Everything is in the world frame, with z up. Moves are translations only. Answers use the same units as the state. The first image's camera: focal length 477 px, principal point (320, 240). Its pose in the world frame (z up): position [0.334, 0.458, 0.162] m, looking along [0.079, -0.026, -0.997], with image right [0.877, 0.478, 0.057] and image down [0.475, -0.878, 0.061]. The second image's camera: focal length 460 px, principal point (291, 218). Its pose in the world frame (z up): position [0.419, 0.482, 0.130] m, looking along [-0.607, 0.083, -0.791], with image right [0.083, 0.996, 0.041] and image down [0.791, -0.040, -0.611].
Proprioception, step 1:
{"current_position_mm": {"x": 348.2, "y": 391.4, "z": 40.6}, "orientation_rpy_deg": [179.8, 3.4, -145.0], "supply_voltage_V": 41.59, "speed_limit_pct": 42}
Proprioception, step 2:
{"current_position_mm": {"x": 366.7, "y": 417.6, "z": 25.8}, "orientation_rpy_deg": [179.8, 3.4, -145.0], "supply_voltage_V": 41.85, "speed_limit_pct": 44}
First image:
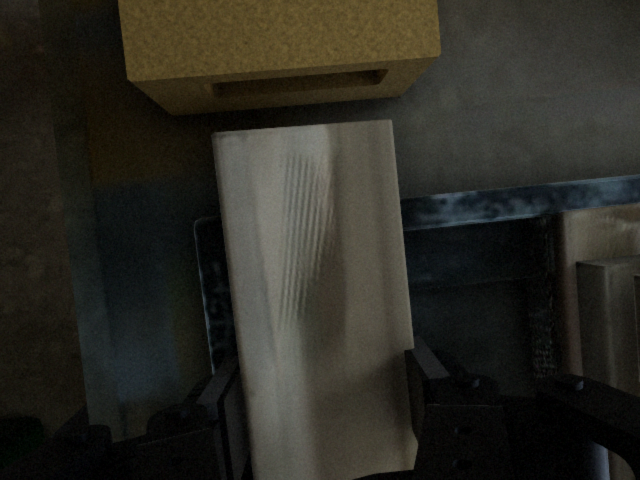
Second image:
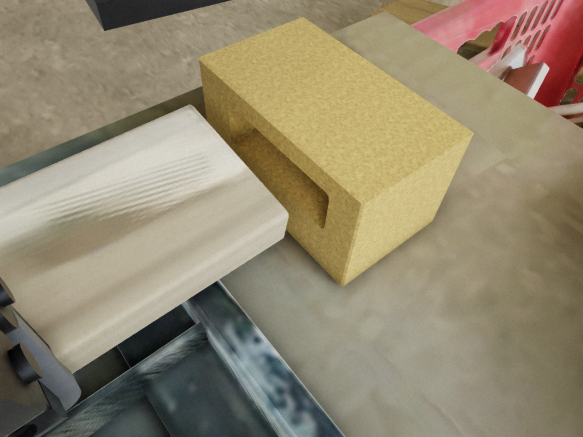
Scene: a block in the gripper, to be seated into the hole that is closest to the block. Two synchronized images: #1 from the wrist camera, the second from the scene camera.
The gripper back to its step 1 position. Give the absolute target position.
{"x": 348.2, "y": 391.4, "z": 40.6}

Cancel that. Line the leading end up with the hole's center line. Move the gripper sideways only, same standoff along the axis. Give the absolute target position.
{"x": 366.9, "y": 417.7, "z": 19.7}

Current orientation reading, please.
[179.8, 3.4, -145.0]
